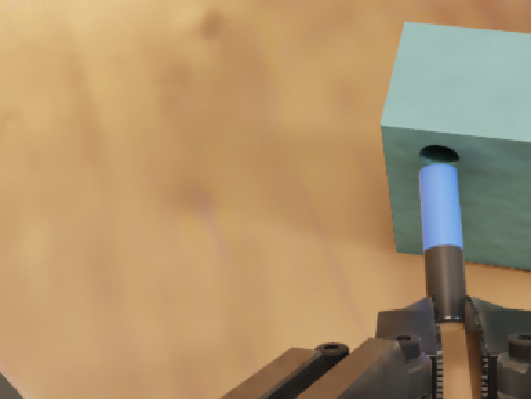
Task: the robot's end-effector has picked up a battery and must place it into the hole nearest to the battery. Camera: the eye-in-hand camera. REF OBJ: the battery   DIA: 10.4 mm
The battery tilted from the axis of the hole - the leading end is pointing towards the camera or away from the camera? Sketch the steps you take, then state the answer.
If it were straight, the battery would be seen about 57° from end-on
It's seen about 64° from end-on
Its back end leans 64 - 57 = 7° away from the camera, so its leading end points towards the camera
Answer: Towards
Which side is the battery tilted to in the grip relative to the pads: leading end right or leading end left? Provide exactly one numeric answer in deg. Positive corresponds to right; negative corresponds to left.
-3
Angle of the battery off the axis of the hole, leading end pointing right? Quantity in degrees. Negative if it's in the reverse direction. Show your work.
Leading end at [437, 167]
30 mm back along its center line: [445, 272]
If it were straight, that would be at [419, 265]
The difference has a component of 26.8 px right
At about 3.9 px/mm, that's 26.8 / 3.9 = 6.9 mm
Its back end leans asin(6.9 / 30) = 13° that way, so its leading end points left
Answer: -13
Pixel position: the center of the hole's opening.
[439, 157]
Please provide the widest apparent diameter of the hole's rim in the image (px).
41
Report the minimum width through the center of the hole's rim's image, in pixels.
23
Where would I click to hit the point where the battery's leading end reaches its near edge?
[439, 159]
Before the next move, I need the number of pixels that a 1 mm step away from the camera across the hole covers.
2.0
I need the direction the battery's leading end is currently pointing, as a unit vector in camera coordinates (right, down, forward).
[-0.05, -0.87, 0.49]
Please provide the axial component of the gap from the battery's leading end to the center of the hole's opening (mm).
3.5
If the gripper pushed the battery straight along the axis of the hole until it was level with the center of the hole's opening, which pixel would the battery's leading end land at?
[439, 157]
